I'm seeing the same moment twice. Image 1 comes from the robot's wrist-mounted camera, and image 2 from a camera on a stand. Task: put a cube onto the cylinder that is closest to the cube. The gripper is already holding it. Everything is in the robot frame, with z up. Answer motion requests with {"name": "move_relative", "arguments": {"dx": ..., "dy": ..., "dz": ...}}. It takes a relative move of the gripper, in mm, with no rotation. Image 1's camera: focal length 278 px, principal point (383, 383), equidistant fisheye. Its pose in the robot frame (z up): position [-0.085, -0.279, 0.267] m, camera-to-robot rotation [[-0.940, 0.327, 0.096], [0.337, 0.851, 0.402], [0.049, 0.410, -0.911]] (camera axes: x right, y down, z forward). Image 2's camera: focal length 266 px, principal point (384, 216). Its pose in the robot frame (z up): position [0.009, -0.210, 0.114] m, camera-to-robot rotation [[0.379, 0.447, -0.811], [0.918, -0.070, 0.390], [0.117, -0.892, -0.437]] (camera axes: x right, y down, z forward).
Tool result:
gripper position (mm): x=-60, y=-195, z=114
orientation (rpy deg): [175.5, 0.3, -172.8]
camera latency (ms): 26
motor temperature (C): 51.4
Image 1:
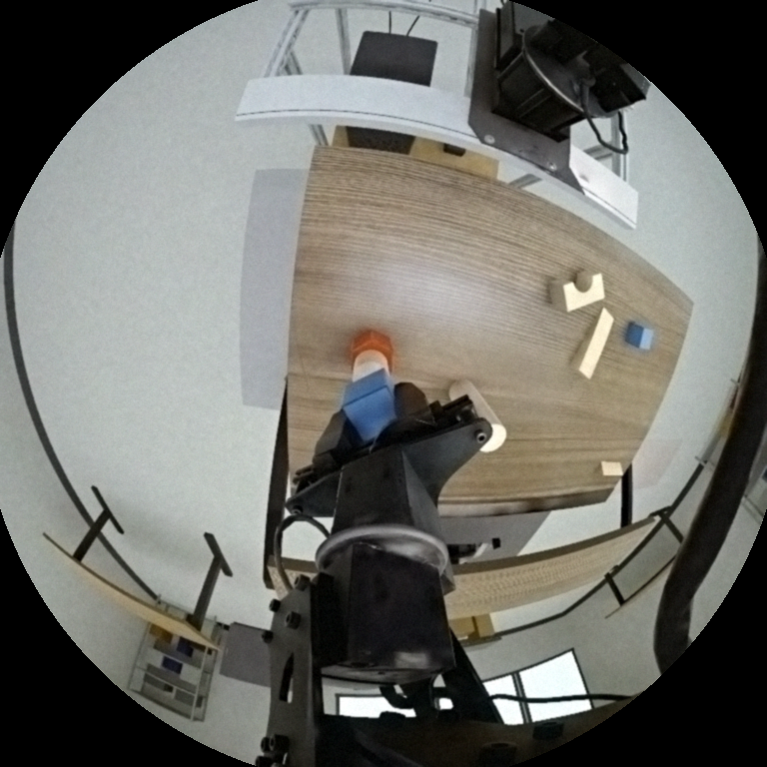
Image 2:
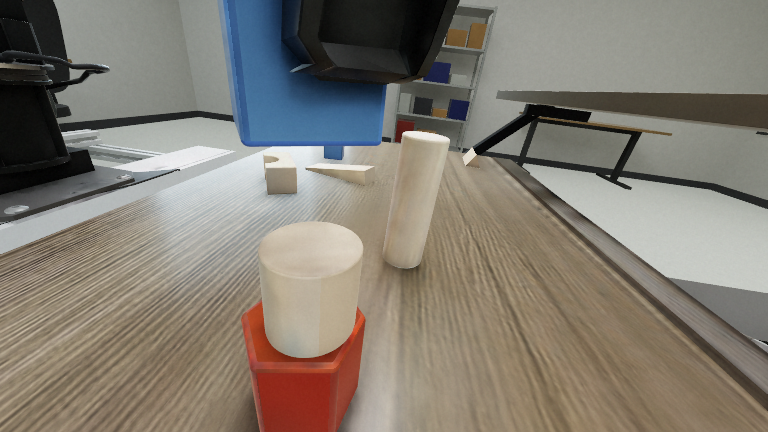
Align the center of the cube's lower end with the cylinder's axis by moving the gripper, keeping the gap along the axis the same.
{"name": "move_relative", "arguments": {"dx": 2, "dy": 2, "dz": 0}}

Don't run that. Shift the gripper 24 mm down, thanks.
{"name": "move_relative", "arguments": {"dx": 0, "dy": 0, "dz": -24}}
